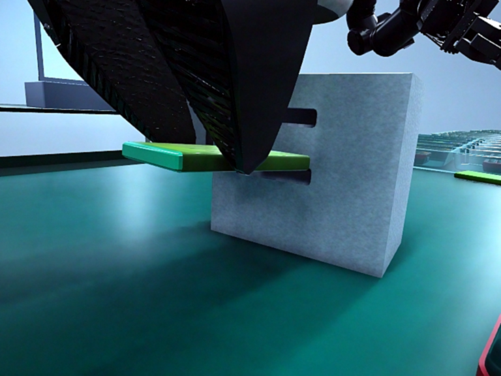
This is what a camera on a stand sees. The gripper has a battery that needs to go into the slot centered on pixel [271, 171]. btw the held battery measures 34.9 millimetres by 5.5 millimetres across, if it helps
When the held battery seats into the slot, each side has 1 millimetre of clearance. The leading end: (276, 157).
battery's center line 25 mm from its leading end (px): (228, 156)
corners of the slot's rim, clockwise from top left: (236, 157), (311, 168), (310, 186), (235, 173)
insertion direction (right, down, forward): [0.53, -0.16, 0.83]
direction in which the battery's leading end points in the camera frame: [0.73, -0.05, 0.68]
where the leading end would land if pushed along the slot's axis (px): (284, 156)
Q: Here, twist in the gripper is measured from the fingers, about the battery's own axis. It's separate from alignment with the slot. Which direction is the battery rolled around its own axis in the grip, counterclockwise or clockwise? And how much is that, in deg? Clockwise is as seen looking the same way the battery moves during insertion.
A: 1° counterclockwise
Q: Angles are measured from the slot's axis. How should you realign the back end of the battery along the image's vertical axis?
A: Tilt it down
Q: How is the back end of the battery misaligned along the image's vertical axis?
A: Tilted up
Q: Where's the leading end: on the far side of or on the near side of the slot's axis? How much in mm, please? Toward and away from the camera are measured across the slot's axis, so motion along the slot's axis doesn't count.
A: 7.6 mm to the near side
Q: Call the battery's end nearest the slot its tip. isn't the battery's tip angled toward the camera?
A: yes
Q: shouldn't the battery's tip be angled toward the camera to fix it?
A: no
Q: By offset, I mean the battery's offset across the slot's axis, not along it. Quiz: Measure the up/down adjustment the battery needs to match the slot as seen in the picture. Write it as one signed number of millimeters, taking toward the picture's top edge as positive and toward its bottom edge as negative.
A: -4.8 mm
